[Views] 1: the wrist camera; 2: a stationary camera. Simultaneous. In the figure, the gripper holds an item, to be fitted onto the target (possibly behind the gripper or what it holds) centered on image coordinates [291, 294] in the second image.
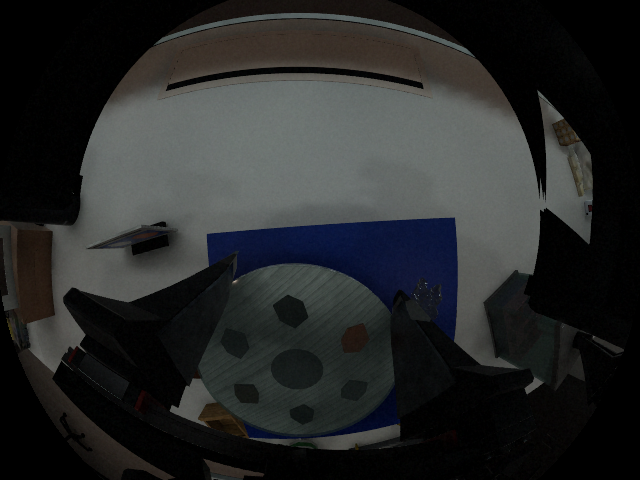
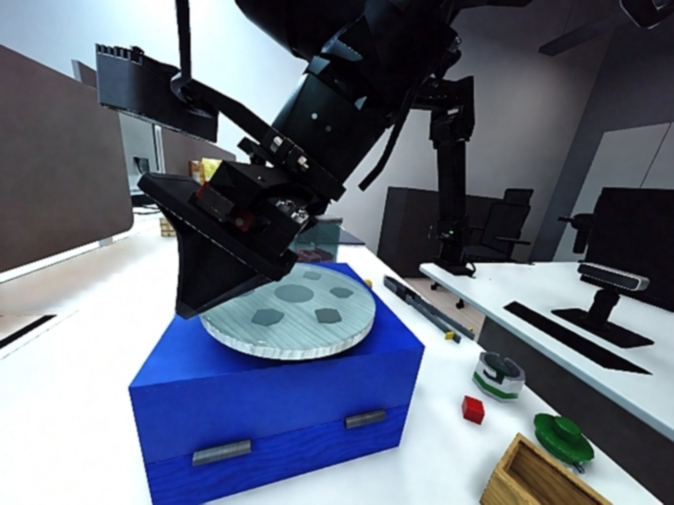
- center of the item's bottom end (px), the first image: (297, 364)
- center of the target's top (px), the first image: (348, 352)
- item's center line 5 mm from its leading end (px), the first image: (297, 369)
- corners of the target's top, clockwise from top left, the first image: (205, 233), (455, 216), (441, 409), (248, 437)
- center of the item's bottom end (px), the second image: (293, 300)
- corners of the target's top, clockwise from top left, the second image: (209, 262), (346, 262), (426, 346), (125, 388)
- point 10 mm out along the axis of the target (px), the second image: (291, 284)
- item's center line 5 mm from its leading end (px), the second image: (294, 294)
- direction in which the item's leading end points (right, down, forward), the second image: [-0.15, 0.95, 0.27]
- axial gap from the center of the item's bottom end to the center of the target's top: 12.4 mm
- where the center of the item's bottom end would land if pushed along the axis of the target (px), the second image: (292, 314)
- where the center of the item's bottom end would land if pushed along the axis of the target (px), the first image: (297, 355)
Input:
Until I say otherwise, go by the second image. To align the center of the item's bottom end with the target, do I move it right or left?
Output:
left
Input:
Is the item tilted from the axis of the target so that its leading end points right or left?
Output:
left
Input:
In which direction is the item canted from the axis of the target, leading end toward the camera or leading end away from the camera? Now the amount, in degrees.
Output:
0°
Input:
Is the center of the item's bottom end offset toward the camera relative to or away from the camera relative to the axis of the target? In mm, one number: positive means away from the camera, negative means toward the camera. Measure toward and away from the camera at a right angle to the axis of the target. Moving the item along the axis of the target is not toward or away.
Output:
-32.9
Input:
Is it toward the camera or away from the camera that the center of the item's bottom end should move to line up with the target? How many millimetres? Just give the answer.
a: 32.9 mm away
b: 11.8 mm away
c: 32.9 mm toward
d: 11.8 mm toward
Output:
a
